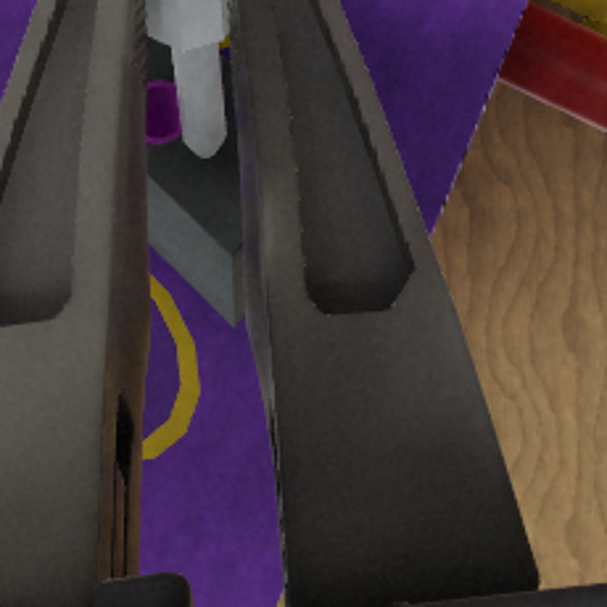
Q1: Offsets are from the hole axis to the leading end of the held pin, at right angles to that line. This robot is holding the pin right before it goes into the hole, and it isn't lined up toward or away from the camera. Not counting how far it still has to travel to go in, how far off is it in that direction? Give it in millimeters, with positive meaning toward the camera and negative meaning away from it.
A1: +6.4 mm

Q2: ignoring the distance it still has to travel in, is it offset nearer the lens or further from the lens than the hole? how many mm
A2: nearer the lens, 6.4 mm

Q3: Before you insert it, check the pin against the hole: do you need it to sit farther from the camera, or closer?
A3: Farther

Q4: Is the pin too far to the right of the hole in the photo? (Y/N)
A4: Y

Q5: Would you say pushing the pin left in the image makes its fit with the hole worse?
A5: No

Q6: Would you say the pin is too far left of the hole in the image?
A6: No

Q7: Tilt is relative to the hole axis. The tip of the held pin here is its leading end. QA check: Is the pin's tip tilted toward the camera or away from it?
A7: The tip is tilted 12° toward the camera.

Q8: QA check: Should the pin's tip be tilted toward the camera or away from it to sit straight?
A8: The tip should be tilted 12° away from the camera.

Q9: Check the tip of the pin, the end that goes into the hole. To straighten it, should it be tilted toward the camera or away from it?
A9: Away from it
